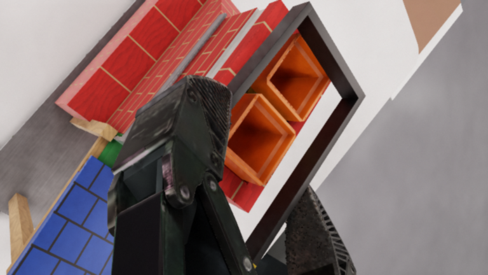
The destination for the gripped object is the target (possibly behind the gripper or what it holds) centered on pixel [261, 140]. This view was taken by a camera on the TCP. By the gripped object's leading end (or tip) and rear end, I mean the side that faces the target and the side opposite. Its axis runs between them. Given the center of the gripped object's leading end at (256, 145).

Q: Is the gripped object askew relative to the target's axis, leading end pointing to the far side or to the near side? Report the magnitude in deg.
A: 0.4 deg to the near side

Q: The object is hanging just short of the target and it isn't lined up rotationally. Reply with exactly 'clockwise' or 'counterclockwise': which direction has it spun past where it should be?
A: clockwise

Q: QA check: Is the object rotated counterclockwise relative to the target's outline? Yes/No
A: No

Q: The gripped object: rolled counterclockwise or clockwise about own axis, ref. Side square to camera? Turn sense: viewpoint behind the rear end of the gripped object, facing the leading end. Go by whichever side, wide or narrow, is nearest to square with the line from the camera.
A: clockwise

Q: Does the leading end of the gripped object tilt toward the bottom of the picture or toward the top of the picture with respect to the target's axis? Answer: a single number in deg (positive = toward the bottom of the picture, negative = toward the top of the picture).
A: 1.2

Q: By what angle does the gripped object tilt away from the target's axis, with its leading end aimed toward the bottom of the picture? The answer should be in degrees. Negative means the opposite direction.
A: 1.2

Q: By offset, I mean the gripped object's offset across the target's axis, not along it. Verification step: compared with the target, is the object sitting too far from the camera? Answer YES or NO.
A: NO
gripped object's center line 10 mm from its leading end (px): (267, 147)
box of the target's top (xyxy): [217, 89, 299, 189]
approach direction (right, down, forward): [-0.56, -0.10, 0.82]
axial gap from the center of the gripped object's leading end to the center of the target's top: 2 mm
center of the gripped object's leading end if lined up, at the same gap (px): (263, 141)
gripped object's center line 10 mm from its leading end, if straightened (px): (267, 147)
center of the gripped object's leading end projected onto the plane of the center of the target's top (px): (254, 144)
